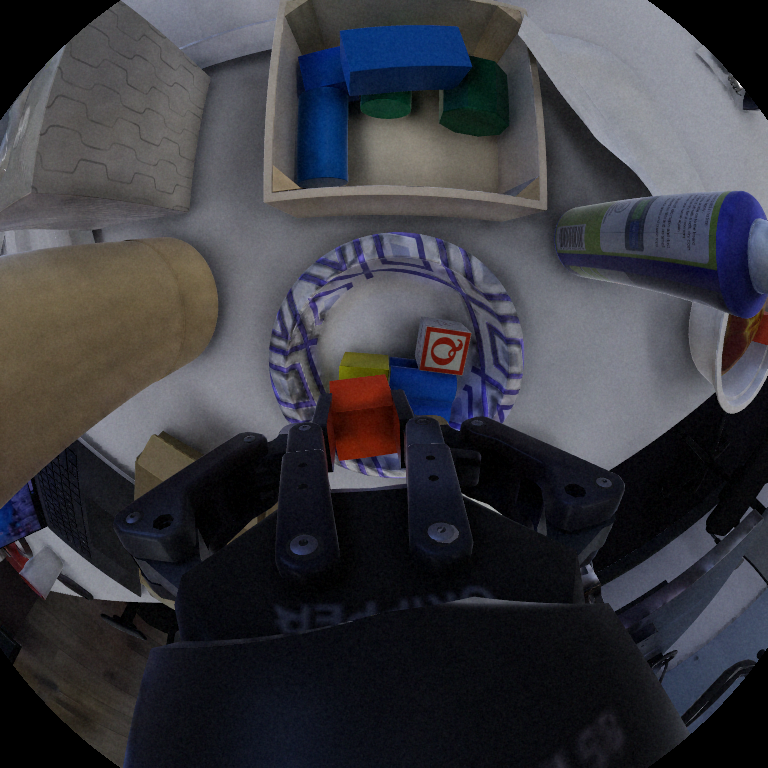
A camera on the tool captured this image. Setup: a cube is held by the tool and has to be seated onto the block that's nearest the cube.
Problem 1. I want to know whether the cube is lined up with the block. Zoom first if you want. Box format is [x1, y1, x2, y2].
[300, 340, 440, 480]
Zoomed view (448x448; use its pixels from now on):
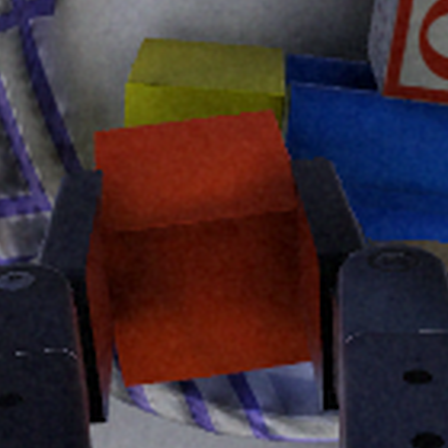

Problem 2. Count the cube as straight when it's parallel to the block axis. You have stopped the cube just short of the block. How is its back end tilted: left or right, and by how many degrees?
Right, 10°

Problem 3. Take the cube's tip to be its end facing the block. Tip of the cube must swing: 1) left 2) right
2

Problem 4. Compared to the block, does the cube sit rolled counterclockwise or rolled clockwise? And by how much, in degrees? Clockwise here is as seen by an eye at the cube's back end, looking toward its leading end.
Counterclockwise, 8 degrees

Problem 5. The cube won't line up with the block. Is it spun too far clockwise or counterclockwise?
It's spun 8° too far counterclockwise.

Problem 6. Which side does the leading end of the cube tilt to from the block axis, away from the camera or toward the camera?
Toward

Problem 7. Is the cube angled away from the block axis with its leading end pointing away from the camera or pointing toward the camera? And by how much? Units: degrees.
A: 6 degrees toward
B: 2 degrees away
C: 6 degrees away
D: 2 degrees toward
A

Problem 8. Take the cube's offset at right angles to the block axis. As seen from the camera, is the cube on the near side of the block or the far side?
near

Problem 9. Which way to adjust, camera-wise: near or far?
Far.

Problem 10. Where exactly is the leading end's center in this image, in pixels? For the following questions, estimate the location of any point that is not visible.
(191, 195)

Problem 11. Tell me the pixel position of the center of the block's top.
(200, 162)

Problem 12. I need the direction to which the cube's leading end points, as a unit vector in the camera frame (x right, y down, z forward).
[-0.16, -0.49, 0.86]

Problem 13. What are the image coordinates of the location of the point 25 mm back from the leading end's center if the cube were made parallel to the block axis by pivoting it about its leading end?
(181, 270)

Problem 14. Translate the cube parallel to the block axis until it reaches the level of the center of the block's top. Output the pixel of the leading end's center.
(198, 148)
